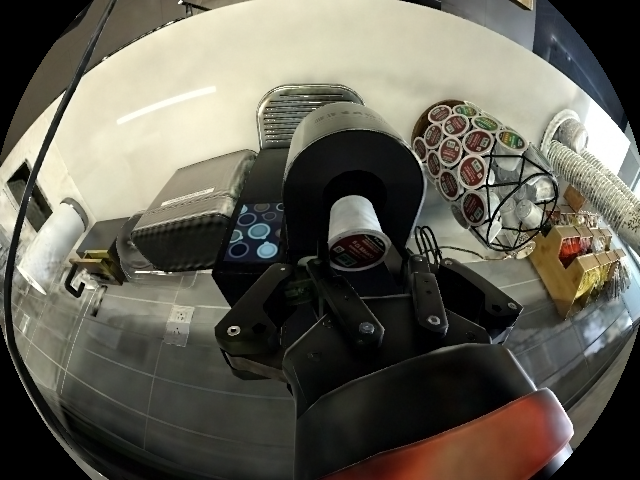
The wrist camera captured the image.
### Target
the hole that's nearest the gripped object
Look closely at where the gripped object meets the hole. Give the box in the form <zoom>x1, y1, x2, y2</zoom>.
<zoom>290, 140, 410, 260</zoom>
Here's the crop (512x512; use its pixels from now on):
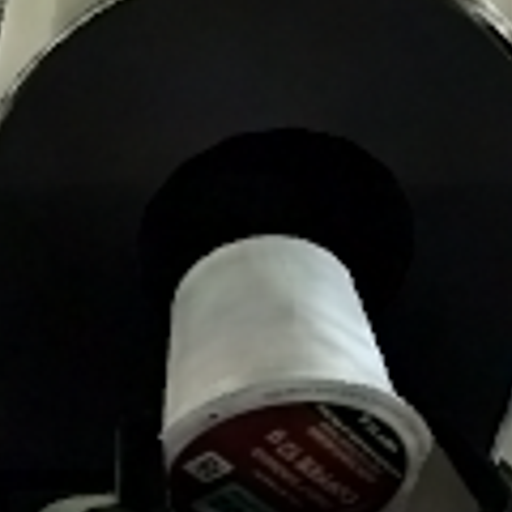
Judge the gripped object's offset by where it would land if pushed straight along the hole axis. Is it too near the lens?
No
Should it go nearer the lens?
Yes
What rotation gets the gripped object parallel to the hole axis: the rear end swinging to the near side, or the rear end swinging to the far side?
Near side
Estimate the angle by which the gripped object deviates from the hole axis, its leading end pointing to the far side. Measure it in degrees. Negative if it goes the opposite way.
-4
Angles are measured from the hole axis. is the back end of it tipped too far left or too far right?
left
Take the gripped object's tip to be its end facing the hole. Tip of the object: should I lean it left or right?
Left.
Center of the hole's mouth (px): [277, 251]
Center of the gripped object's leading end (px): [262, 300]
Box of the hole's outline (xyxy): [135, 127, 414, 358]
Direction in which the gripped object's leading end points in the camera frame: [0.00, -0.77, 0.64]
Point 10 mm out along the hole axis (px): [284, 282]
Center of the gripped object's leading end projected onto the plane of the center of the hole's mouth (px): [260, 291]
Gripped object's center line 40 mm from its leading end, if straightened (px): [292, 447]
